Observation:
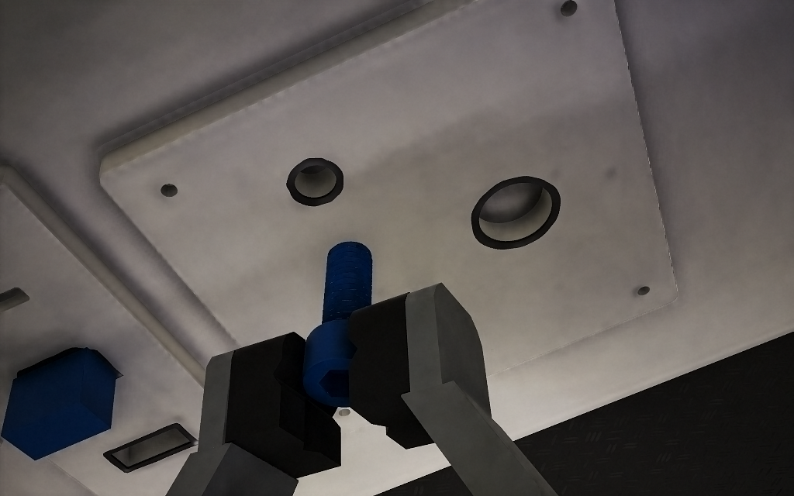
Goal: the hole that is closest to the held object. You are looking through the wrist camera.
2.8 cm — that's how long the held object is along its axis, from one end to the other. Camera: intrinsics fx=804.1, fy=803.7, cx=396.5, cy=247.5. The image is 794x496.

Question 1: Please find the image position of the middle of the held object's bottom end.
(350, 257)
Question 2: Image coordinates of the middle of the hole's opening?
(315, 182)
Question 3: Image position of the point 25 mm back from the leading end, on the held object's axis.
(344, 368)
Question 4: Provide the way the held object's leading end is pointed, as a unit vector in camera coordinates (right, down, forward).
[-0.01, -0.69, 0.73]
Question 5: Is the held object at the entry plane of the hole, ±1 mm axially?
no
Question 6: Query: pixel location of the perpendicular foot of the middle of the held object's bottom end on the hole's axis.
(335, 293)
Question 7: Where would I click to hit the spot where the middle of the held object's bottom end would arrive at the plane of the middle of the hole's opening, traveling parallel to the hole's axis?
(327, 149)
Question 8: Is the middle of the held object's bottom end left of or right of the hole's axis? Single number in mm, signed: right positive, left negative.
4
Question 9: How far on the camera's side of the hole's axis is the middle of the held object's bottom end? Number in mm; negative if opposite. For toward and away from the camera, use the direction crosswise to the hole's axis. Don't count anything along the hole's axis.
8
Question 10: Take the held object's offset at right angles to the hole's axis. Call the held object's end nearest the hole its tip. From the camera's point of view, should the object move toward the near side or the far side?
Toward the far side.
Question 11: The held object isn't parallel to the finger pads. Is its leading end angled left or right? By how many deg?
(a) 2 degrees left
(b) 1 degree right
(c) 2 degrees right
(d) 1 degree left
a
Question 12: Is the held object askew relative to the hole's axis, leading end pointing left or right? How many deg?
right, 10 degrees
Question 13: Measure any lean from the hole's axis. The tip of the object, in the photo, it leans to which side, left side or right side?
right
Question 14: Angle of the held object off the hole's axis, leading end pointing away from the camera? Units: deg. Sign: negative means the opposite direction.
-1
